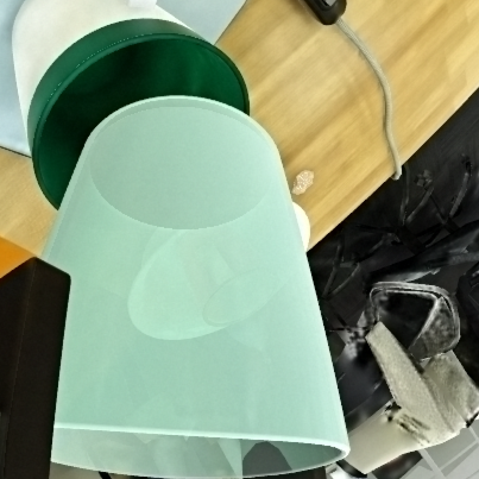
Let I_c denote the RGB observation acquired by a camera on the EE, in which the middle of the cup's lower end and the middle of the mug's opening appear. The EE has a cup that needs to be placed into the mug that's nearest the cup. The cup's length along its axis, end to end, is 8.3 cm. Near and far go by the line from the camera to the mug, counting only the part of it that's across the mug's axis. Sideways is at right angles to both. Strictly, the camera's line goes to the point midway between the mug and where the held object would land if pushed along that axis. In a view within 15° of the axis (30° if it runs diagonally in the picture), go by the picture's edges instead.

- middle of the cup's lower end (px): (180, 169)
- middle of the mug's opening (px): (149, 144)
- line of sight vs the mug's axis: 41°
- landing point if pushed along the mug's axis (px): (161, 141)
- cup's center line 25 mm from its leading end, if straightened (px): (219, 225)
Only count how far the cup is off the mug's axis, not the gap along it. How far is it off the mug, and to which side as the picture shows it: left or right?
3.6 mm to the right
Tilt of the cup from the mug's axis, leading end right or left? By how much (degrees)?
27° right
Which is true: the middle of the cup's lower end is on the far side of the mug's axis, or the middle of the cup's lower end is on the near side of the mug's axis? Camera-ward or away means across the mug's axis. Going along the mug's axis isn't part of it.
far side
